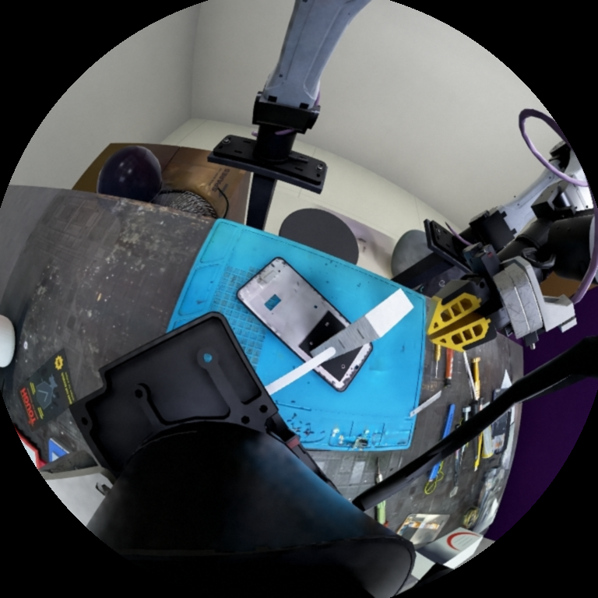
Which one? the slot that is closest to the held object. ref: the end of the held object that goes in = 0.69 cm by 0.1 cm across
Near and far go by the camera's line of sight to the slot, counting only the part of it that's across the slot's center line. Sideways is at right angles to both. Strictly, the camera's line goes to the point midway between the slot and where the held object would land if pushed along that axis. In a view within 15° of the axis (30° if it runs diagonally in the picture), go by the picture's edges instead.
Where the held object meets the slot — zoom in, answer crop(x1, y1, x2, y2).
crop(260, 310, 360, 410)
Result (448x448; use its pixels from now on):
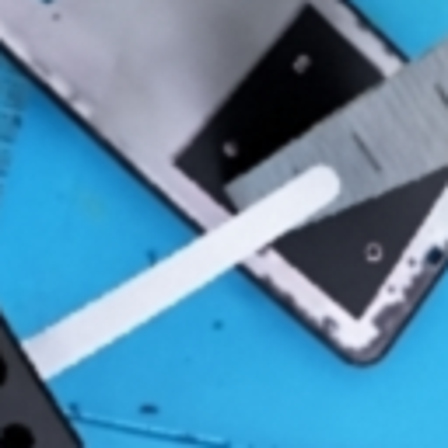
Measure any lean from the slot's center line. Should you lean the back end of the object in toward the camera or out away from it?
toward
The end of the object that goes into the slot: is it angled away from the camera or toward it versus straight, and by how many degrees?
Toward the camera, 3°
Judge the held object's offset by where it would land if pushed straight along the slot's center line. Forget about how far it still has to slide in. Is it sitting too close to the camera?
No
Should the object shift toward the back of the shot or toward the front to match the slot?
Toward the front
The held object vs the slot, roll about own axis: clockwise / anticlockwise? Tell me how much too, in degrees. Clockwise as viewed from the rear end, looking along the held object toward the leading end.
Hard to tell from this view: probably between 11 deg clockwise and 31 deg anticlockwise. I'd look again from closer, or from another side.
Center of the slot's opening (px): (365, 151)
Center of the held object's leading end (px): (335, 174)
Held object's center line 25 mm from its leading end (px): (216, 252)
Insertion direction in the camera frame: [0.81, -0.44, 0.40]
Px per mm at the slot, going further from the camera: 2.6
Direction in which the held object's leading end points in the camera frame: [0.83, -0.44, 0.34]
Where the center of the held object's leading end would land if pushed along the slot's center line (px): (359, 157)
